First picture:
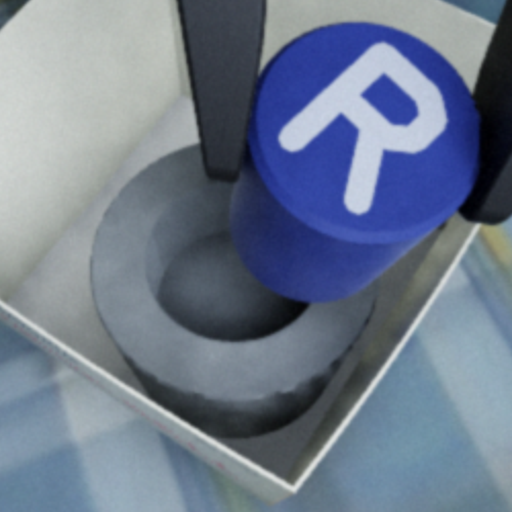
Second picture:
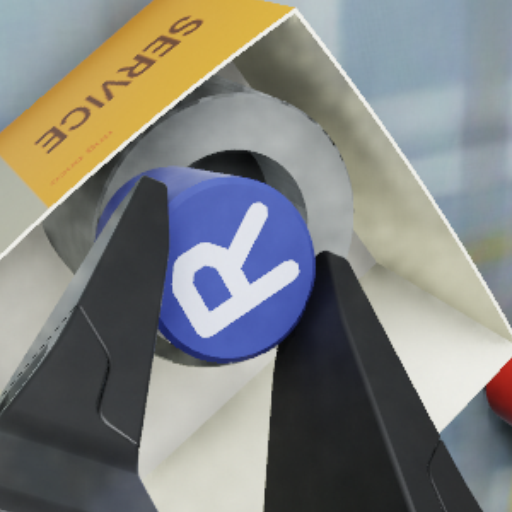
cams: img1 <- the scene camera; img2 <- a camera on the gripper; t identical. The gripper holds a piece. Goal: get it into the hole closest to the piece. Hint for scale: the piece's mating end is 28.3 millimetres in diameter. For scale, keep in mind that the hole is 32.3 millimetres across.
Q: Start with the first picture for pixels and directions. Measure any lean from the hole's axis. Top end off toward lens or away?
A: toward
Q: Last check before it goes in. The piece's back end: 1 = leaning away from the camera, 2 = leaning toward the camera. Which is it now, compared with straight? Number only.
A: 2
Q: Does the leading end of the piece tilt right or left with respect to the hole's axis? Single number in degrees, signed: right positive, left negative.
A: -7
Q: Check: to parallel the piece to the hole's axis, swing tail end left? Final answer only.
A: Yes
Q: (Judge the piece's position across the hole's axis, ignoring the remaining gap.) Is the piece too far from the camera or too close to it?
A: Too far from the camera, by 4.9 mm.
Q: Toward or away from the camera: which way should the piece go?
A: Toward the camera
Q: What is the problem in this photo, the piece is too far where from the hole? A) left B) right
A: B
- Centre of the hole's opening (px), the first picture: [233, 257]
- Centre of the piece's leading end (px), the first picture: [310, 224]
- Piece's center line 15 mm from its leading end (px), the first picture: [336, 181]
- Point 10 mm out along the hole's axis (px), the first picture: [233, 227]
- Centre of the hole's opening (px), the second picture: [229, 235]
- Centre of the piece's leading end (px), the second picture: [171, 246]
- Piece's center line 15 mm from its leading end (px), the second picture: [200, 259]
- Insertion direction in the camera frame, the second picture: [-0.37, -0.27, 0.89]
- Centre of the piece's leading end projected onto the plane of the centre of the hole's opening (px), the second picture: [160, 237]
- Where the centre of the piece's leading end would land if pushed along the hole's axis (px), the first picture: [306, 241]
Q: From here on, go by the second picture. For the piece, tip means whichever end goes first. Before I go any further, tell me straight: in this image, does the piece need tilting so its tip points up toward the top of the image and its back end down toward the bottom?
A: Yes
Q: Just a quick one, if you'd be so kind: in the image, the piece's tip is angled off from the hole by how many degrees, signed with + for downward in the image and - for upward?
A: +10°
